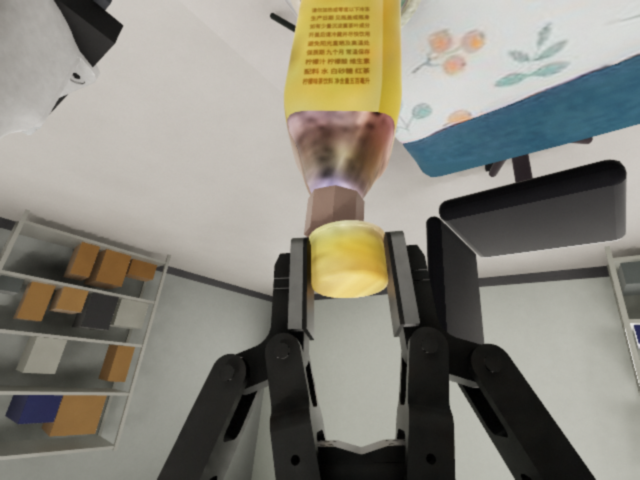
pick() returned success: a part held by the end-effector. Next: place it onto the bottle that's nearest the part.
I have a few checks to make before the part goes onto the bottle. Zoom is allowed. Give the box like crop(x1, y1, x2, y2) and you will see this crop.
crop(270, 180, 430, 340)
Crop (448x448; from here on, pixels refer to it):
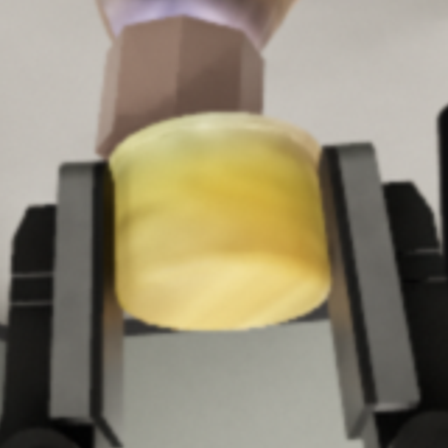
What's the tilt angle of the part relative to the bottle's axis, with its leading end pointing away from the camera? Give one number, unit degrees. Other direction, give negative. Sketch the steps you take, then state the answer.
If it were straight, the part would be seen about 68° from end-on
It's seen about 64° from end-on
Its rear end leans 68 - 64 = 4° nearer to the camera, so its leading end points further from the camera
Answer: 4
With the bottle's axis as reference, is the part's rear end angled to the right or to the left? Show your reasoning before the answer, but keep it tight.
Leading end at (214, 164)
20 mm back along its center line: (223, 288)
If it were straight, that would be at (206, 291)
The difference has a component of 16.5 px to the right
At about 6.94 px/mm, that's 16.5 / 6.94 = 2.4 mm
Its rear end leans asin(2.4 / 20) = 7° that way, so its leading end points to the left
Answer: right
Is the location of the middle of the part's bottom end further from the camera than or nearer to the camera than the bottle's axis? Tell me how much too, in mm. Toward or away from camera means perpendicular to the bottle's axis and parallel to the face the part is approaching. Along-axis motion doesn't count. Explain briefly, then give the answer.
Leading end at (214, 164), bottle at (176, 156)
Gap along the axis ≈ 3.5 mm
Pushed straight on, it lands at (215, 143)
Its miss has a component of 16.4 px nearer to the camera
Scale that way ≈ 2.48 px/mm
Offset = 16.4 / 2.48 = 6.6 mm
Answer: nearer, 6.6 mm
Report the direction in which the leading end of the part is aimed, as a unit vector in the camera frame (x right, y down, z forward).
[-0.03, -0.89, 0.45]
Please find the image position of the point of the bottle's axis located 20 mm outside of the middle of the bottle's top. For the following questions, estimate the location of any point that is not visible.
(166, 276)
